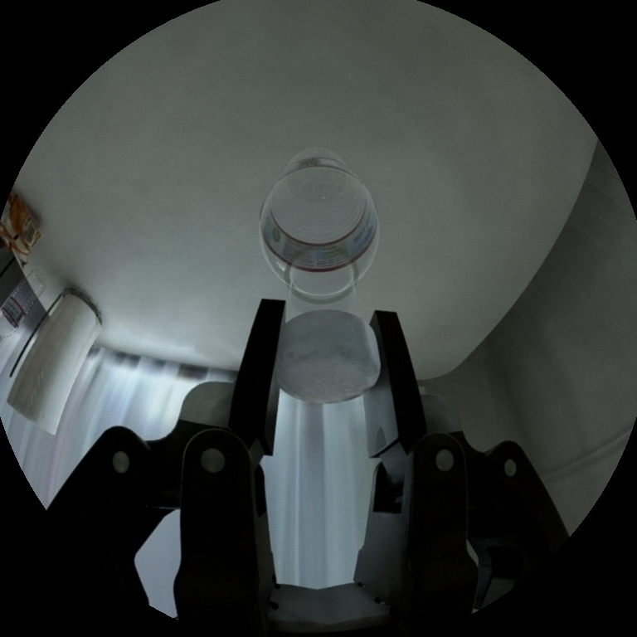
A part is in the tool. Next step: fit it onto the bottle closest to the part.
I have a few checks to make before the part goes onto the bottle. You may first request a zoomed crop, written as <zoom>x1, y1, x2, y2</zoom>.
<zoom>230, 220, 430, 420</zoom>
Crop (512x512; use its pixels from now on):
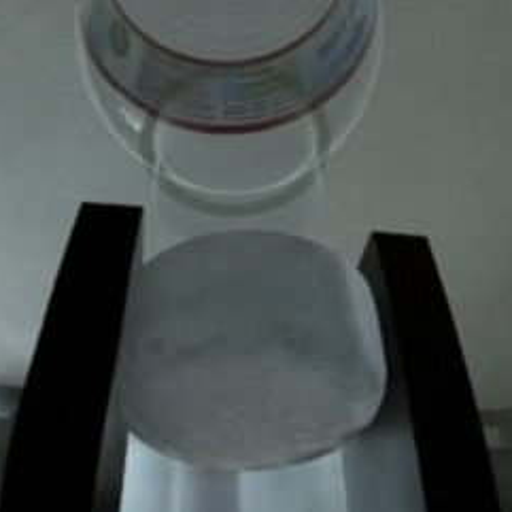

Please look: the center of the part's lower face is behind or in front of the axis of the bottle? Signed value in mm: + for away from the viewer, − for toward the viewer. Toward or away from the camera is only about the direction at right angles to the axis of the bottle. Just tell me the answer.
+1.6

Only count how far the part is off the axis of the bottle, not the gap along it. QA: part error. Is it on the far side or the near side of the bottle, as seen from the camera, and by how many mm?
Far side, 1.6 mm

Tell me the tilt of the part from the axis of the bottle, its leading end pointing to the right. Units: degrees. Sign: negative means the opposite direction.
+1

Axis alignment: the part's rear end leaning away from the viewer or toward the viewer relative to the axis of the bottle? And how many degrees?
5° toward

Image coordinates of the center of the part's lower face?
(246, 325)

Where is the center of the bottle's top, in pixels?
(237, 192)

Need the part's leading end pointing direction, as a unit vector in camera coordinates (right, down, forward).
[0.00, -0.67, 0.74]

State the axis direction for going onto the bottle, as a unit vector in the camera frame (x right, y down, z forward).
[-0.02, -0.73, 0.68]

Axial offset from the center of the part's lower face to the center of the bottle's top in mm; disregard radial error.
20.2 mm

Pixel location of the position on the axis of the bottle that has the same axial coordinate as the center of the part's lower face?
(243, 316)

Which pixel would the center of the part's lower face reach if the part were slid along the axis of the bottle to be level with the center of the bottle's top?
(240, 201)
